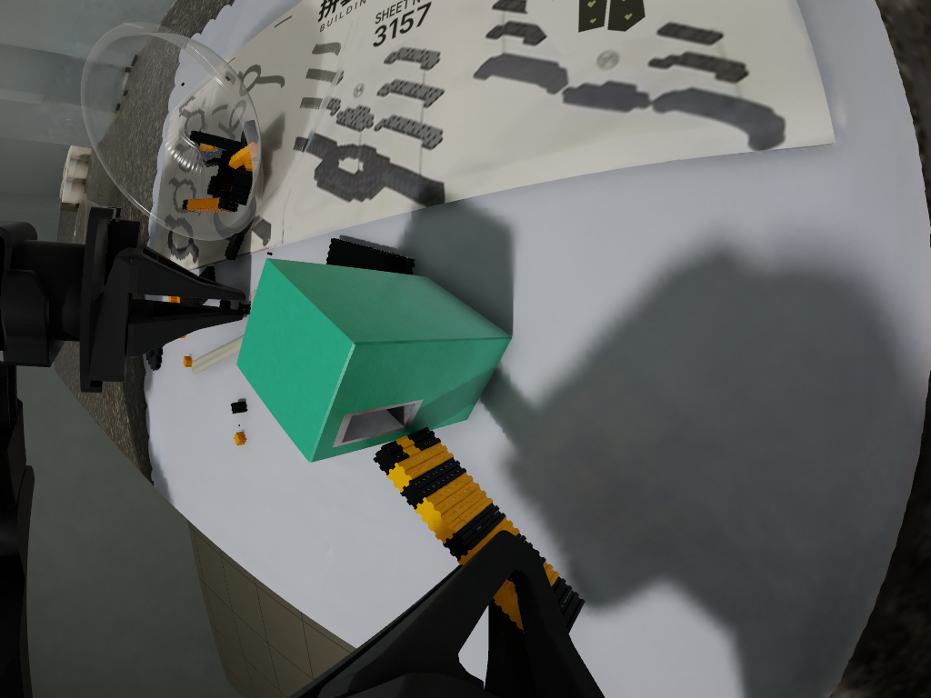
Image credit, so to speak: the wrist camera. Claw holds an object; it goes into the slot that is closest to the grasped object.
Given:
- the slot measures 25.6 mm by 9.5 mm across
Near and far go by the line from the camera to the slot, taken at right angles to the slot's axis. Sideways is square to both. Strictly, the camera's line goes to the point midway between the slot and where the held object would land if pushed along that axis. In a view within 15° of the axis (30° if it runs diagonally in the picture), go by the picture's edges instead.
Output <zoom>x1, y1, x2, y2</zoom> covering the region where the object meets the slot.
<zoom>320, 290, 610, 580</zoom>
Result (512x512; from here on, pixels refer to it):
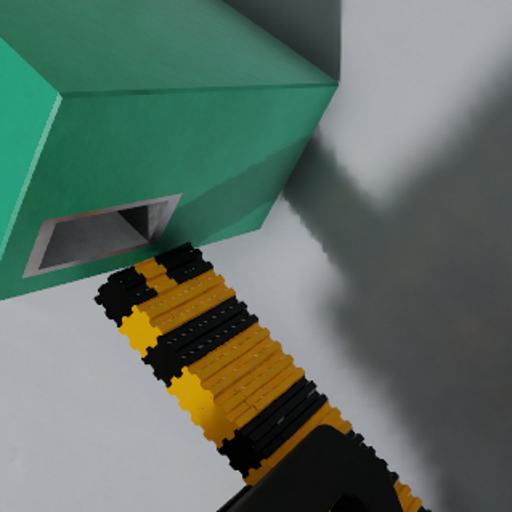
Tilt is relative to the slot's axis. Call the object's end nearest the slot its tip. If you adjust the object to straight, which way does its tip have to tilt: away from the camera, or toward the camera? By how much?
Away from the camera, 12.6 degrees
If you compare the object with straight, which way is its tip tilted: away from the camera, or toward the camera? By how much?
Toward the camera, 12.6 degrees
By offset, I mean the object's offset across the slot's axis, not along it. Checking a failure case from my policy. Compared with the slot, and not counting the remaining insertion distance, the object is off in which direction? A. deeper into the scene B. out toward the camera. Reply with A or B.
A
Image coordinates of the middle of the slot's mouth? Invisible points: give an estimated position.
(106, 233)
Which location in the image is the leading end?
(142, 267)
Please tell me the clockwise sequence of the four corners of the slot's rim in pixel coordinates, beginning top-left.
(56, 222), (169, 200), (148, 242), (37, 270)
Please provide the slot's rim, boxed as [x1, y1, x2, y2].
[37, 200, 169, 270]
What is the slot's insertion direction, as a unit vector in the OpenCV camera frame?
[-0.70, -0.54, 0.46]
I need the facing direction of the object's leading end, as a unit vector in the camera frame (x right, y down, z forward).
[-0.65, -0.71, 0.28]
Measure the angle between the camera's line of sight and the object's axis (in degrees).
77.1 degrees
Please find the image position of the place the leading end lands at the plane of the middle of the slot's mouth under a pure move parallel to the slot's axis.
(134, 258)
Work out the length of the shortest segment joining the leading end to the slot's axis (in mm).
13.5 mm
